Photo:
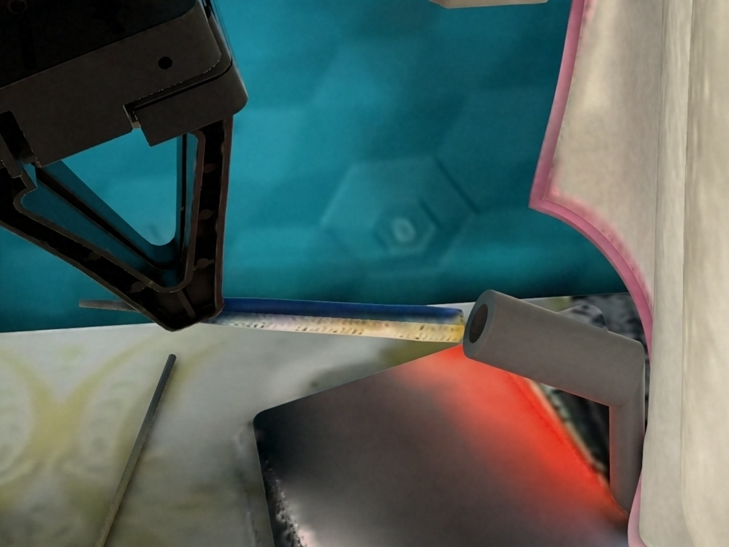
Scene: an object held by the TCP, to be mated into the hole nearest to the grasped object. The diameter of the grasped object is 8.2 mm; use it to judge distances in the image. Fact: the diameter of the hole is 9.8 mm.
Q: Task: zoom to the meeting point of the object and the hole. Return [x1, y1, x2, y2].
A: [350, 220, 530, 400]
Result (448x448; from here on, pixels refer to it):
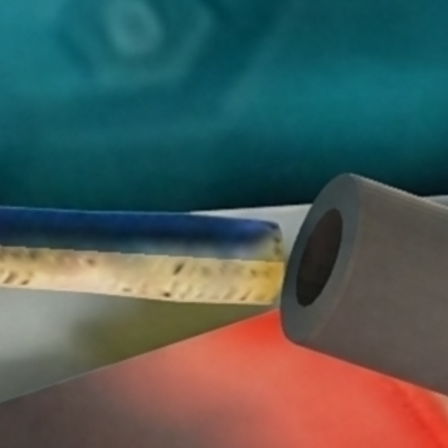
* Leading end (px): (271, 262)
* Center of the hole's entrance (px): (319, 257)
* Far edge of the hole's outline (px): (302, 252)
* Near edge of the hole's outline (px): (335, 263)
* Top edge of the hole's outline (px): (336, 208)
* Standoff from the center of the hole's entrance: 4.1 mm
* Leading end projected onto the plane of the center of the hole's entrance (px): (310, 275)
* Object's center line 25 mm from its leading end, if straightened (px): (31, 179)
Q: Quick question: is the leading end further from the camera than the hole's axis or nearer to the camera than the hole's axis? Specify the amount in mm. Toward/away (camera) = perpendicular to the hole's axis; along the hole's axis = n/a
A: Further, 0.6 mm
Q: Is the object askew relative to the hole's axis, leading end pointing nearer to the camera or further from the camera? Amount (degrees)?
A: Nearer, 0.6 degrees
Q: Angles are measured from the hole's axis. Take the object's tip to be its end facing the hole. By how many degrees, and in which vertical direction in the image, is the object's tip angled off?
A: 14.9° up
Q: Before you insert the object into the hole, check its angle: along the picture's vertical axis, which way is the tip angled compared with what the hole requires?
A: Up
